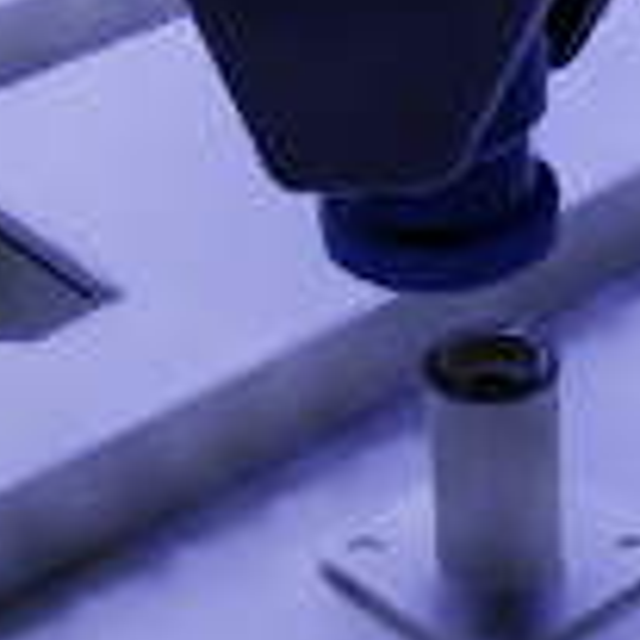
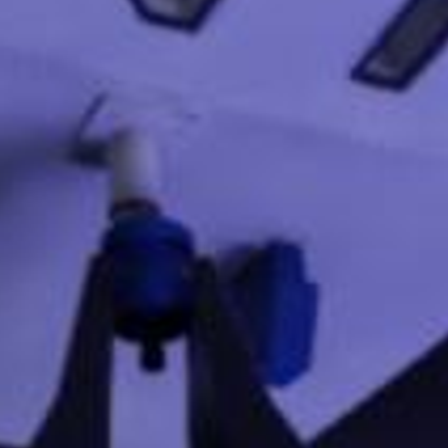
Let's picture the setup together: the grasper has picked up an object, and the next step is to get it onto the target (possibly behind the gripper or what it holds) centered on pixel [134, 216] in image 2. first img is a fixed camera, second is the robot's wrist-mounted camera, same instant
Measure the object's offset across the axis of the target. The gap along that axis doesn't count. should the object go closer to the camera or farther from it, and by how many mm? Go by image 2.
farther from the camera, 3.7 mm
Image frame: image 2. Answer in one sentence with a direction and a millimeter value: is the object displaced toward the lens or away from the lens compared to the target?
It is displaced 3.7 mm toward the lens.
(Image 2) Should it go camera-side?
No.
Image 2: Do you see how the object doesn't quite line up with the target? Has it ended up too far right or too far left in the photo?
It's ended up too far right.
